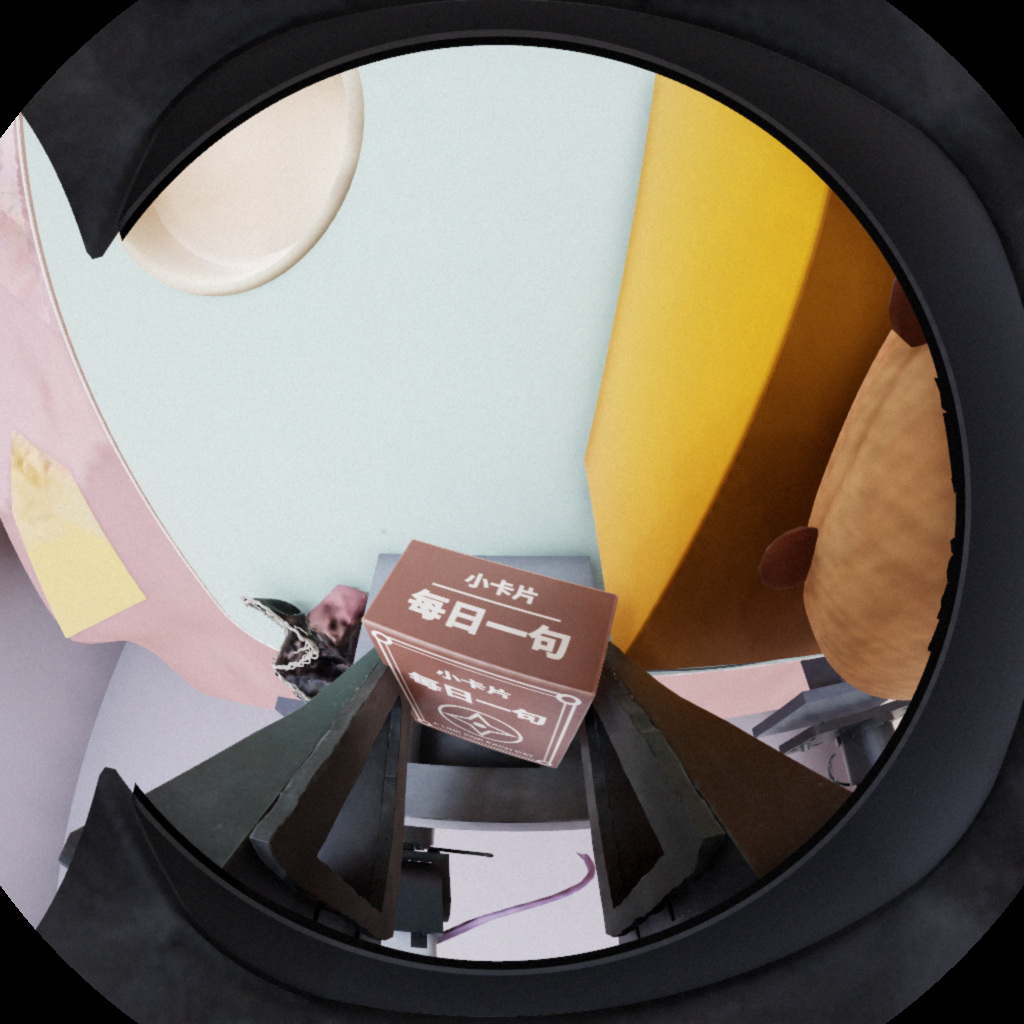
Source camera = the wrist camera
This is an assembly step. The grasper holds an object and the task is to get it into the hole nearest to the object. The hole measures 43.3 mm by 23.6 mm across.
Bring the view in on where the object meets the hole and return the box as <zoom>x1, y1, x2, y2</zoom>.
<zoom>340, 500, 700, 860</zoom>
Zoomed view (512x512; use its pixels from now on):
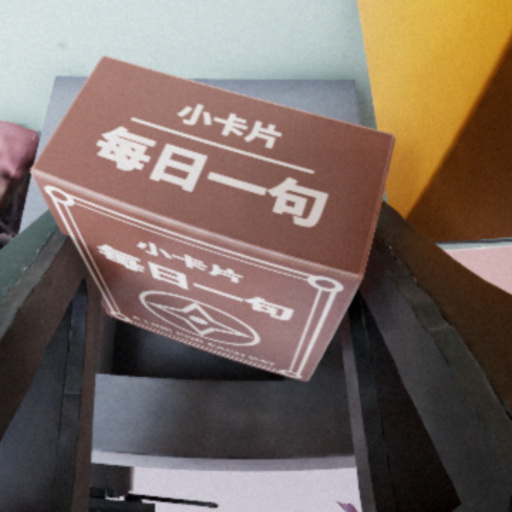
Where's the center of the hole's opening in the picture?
[189, 326]
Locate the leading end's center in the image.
[222, 305]
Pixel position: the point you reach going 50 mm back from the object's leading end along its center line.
[216, 176]
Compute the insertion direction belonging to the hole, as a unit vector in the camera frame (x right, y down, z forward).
[-0.01, 0.71, 0.71]
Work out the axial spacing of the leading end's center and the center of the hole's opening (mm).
14.5 mm
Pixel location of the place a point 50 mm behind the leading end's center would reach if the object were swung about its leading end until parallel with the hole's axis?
[213, 175]
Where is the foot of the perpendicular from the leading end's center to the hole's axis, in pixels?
[183, 305]
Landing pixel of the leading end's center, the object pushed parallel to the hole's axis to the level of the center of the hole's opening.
[224, 326]
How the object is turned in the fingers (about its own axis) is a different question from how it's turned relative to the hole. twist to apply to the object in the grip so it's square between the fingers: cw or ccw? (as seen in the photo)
ccw
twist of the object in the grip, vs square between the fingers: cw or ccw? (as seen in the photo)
cw
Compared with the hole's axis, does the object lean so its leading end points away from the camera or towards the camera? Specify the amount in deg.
away, 0.2 degrees
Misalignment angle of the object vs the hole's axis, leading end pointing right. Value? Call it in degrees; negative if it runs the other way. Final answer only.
-0.3
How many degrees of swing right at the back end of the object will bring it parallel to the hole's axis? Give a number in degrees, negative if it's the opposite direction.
-0.3
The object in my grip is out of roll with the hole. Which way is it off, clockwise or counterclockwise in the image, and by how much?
Clockwise, by 18.3°.
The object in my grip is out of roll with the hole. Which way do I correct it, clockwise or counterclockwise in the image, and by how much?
Counterclockwise, by 18.3°.
